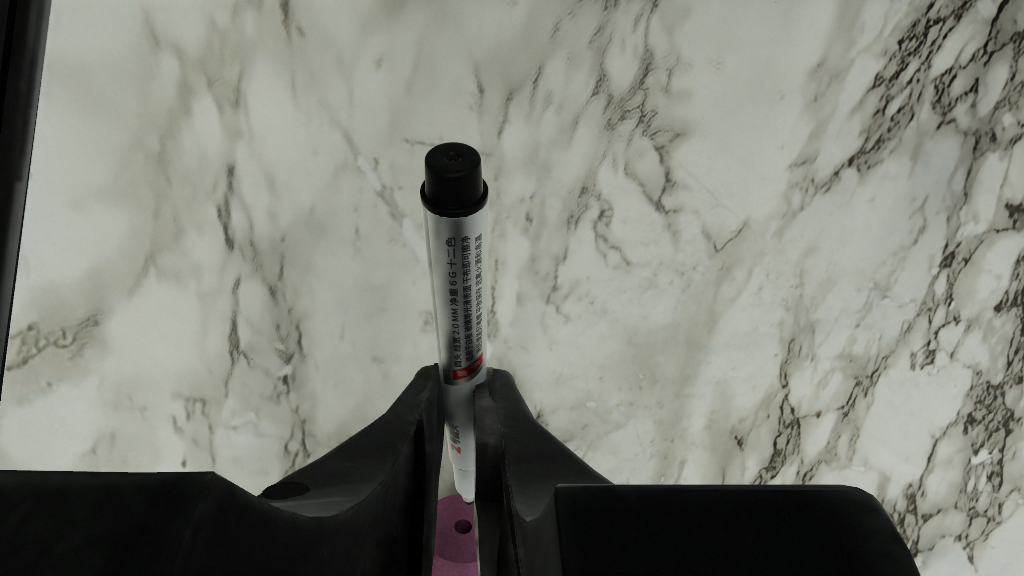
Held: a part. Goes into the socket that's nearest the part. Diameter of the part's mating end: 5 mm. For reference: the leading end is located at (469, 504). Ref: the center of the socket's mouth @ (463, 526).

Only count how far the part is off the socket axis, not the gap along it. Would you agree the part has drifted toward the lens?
Yes

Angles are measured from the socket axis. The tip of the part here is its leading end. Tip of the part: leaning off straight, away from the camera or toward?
Away

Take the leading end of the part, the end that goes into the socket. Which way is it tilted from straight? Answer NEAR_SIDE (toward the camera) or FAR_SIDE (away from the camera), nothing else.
FAR_SIDE

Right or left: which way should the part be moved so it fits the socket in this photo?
left

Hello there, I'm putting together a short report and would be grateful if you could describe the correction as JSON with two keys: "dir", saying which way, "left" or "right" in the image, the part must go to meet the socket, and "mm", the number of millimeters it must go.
{"dir": "left", "mm": 1.3}

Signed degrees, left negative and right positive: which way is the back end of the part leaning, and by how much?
-4°

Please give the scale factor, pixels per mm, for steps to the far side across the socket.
2.4

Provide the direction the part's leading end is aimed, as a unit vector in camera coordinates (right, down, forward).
[-0.03, 0.66, 0.75]

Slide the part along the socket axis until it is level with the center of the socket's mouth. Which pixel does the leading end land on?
(464, 542)

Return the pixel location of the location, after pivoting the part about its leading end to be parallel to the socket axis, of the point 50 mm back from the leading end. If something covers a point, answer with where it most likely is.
(484, 381)
